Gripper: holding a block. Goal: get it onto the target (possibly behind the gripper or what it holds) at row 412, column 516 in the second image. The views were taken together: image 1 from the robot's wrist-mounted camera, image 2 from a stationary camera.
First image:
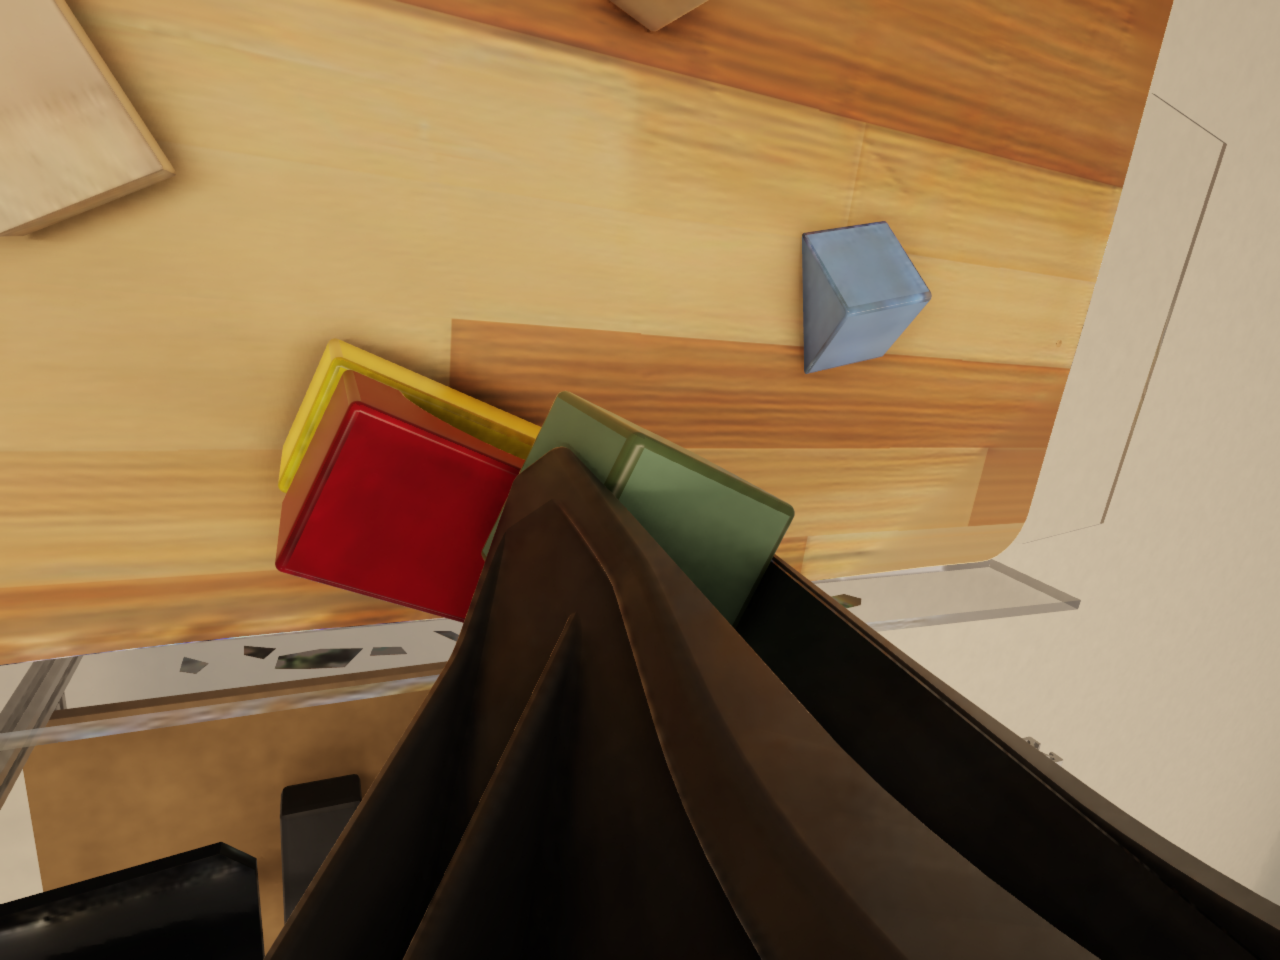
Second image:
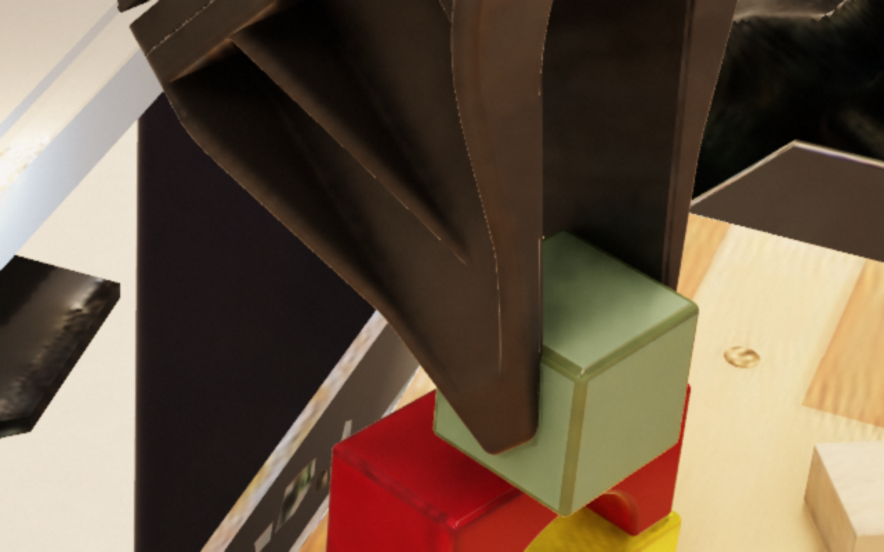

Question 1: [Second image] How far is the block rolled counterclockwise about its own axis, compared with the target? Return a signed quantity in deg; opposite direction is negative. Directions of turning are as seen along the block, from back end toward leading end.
0
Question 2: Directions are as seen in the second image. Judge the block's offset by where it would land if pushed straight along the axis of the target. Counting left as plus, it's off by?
-6.9 mm
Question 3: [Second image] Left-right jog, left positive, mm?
6.9 mm
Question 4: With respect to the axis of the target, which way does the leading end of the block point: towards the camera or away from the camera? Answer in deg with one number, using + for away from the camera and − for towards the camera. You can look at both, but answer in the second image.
1
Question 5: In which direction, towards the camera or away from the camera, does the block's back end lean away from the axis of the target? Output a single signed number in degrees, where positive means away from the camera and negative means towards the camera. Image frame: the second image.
-1
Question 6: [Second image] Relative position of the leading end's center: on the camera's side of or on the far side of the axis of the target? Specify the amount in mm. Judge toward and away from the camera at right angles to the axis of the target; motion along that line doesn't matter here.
Camera's side, 16.6 mm
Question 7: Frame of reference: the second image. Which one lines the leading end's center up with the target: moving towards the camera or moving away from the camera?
Away
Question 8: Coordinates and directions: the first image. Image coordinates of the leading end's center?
[593, 501]
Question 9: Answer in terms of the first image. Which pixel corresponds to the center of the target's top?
[494, 549]
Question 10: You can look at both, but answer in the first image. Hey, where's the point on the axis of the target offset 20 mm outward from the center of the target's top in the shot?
[525, 603]
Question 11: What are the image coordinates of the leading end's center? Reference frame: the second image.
[555, 440]
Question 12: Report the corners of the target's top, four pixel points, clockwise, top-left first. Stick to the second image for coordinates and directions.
[328, 443], [569, 309], [695, 382], [456, 529]
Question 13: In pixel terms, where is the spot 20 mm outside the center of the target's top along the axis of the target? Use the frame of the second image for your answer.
[527, 316]
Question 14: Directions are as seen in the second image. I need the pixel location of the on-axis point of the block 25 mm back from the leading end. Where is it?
[571, 317]
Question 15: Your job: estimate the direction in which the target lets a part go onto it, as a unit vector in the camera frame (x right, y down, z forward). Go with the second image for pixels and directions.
[-0.08, 0.83, 0.55]
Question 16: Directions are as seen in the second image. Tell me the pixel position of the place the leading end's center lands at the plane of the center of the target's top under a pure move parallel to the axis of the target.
[550, 476]
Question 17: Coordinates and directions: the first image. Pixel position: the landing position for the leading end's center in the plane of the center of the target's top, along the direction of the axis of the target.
[578, 487]
